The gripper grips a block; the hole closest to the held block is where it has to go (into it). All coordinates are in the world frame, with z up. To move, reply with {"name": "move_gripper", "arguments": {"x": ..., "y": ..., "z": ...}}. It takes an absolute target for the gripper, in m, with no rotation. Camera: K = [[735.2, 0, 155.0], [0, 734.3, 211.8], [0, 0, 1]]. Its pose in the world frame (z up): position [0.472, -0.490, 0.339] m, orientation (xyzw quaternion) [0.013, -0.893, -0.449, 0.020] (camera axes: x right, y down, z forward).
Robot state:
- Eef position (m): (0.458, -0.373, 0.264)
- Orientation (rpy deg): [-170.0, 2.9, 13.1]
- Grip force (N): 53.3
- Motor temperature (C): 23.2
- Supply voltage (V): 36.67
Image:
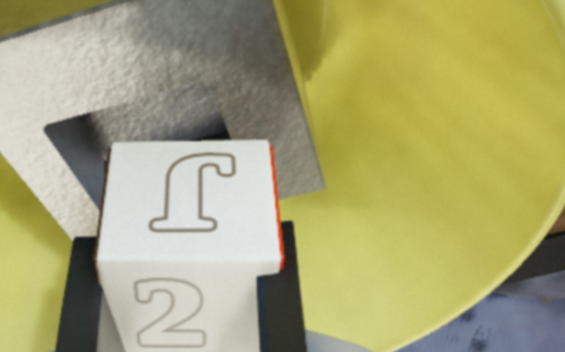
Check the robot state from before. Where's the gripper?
(0.458, -0.373, 0.264)

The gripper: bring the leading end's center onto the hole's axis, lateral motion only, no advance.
{"name": "move_gripper", "arguments": {"x": 0.466, "y": -0.367, "z": 0.264}}
